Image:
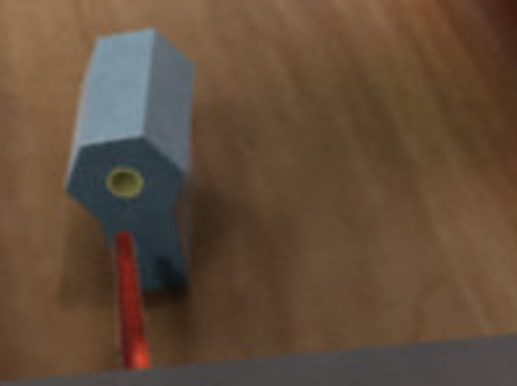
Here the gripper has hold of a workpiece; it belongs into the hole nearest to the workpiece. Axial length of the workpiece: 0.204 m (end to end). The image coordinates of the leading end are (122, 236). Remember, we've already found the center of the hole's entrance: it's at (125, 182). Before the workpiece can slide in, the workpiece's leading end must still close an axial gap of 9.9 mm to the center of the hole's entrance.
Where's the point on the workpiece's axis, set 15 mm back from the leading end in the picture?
(127, 297)
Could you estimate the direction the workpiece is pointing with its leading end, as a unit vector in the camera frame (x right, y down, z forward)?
[-0.08, -0.61, 0.79]
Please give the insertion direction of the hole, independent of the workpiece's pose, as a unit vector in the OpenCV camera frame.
[0.05, -0.58, 0.81]
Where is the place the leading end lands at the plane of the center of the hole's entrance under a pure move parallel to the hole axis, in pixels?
(127, 199)
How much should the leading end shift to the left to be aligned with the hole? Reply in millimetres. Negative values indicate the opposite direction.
0.7
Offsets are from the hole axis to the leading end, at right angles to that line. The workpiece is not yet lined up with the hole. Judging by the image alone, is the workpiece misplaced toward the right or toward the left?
Toward the right
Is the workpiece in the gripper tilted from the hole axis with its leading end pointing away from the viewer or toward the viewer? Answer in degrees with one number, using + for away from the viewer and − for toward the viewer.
-0.8
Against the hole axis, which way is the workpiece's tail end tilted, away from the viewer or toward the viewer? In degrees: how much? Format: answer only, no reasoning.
0.8° away
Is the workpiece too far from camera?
Yes
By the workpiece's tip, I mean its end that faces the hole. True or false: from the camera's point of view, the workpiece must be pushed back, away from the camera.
False
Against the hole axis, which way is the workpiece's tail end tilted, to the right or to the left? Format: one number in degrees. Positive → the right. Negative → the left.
7.6
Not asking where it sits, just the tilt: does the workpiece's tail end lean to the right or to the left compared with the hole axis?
Right
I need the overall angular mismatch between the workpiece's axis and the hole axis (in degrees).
7.6
